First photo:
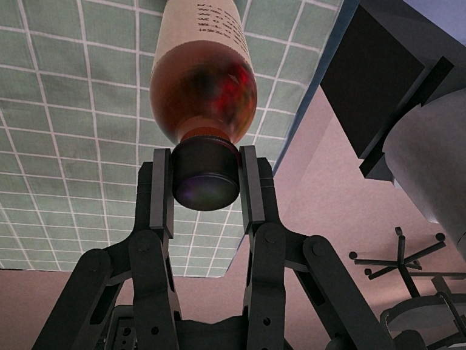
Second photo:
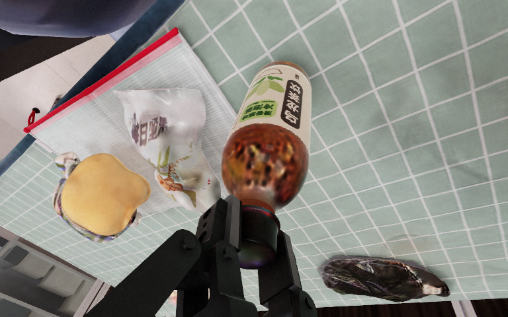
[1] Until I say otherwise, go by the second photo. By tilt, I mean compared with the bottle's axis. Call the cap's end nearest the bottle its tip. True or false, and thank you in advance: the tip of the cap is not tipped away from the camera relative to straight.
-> False

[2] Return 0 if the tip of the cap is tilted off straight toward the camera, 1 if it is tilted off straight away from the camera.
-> 1

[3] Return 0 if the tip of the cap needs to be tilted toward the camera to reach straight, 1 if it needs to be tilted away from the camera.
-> 0

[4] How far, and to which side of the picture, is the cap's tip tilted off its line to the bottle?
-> 3.3° to the left
